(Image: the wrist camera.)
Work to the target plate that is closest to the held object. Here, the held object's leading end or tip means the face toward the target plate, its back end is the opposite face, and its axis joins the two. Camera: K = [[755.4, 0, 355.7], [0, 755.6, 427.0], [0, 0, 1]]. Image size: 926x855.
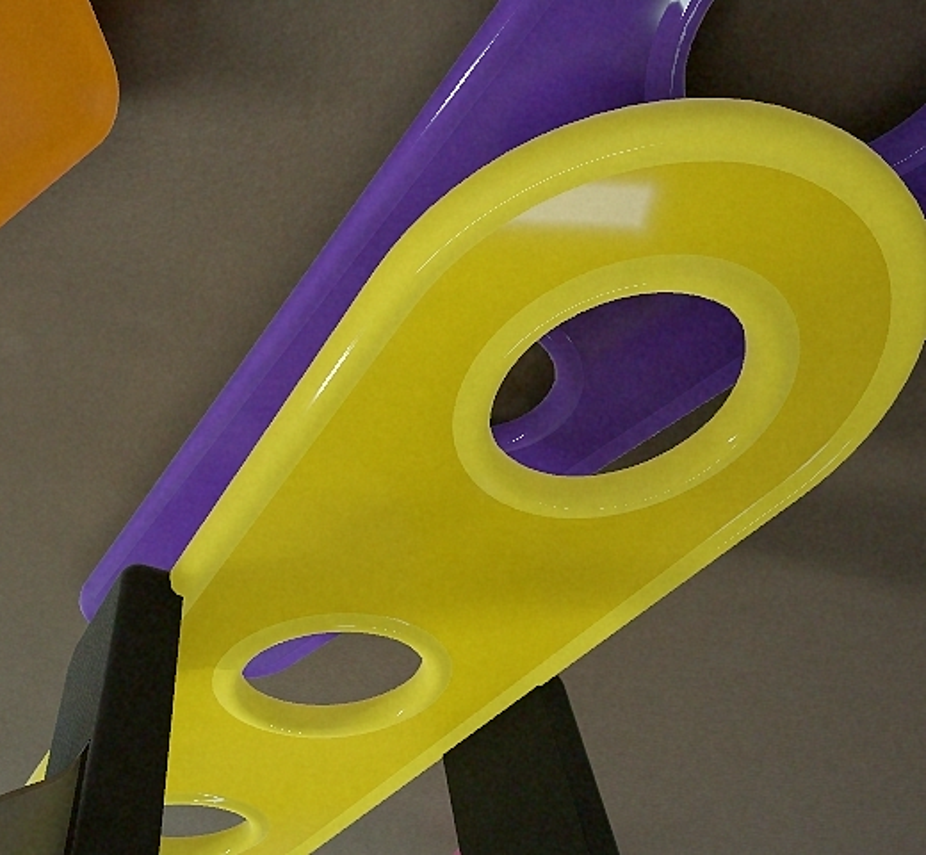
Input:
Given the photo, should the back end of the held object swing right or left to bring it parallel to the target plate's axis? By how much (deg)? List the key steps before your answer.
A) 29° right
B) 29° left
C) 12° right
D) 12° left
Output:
Leading end at (332, 657)
10 mm back along its center line: (336, 730)
If it were straight, that would be at (319, 734)
The difference has a component of 16.5 px right
At about 8.19 px/mm, that's 16.5 / 8.19 = 2.0 mm
Its back end leans asin(2.0 / 10) = 12° that way, so its leading end points left
Answer: D
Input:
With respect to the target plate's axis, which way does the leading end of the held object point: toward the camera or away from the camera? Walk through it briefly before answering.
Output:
If it were straight, the held object would be seen about 67° from end-on
It's seen about 59° from end-on
Its back end leans 67 - 59 = 8° toward the camera, so its leading end points away from the camera
Answer: away
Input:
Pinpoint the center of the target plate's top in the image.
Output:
(364, 477)
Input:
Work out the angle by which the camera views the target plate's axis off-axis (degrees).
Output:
53°
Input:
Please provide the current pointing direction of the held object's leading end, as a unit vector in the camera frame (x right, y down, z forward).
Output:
[-0.08, -0.67, 0.73]
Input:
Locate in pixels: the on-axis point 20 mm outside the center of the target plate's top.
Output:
(345, 590)
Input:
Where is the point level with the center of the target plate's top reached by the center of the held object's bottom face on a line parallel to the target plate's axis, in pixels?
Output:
(363, 475)
